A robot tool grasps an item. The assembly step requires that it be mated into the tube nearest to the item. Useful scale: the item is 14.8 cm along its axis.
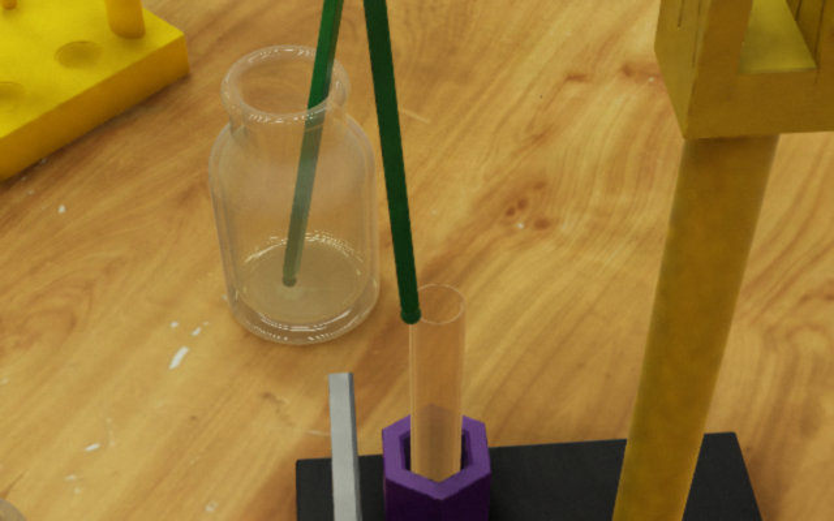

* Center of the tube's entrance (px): [437, 303]
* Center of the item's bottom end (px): [411, 321]
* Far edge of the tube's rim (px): [437, 285]
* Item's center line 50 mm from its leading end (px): [389, 129]
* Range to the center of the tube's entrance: 29.3 cm
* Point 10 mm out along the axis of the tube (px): [438, 272]
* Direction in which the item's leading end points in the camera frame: [0.08, 0.76, 0.65]
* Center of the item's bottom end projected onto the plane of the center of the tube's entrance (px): [411, 328]
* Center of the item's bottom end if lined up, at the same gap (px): [437, 297]
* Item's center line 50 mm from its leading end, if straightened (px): [411, 144]

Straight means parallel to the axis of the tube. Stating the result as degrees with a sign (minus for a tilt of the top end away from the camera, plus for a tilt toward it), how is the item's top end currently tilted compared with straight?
-5°

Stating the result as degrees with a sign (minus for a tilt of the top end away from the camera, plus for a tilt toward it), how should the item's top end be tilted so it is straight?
+5°

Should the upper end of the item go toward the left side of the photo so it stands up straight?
No

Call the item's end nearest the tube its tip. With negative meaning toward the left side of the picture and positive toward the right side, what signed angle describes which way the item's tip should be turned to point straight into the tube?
-5°

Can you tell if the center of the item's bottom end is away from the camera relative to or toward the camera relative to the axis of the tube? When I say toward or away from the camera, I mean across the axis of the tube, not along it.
Toward
